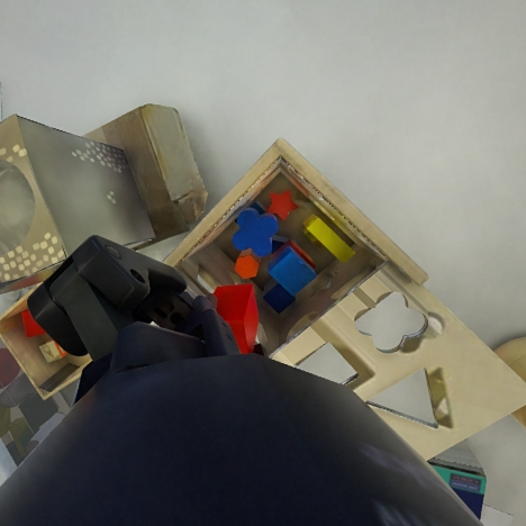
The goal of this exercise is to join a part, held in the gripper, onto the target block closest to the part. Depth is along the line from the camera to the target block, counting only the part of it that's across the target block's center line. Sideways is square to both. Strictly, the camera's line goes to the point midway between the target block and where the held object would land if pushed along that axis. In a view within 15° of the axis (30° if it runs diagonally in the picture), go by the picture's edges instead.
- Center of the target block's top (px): [246, 267]
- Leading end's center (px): [237, 302]
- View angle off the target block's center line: 17°
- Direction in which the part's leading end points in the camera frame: [0.24, -0.15, 0.96]
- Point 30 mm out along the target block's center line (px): [242, 275]
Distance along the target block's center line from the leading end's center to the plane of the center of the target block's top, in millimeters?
Hard to tell at this size: probably 73 to 103 mm. A closer look would settle it.
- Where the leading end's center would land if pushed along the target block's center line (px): [248, 274]
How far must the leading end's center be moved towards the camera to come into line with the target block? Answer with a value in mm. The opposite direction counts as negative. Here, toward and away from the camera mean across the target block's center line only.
6
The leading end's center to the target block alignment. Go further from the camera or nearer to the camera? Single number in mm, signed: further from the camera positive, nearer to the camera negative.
-6
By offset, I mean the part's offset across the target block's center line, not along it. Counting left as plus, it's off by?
-5 mm
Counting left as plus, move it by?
5 mm
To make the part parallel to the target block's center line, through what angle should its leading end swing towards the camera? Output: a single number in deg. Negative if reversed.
-2
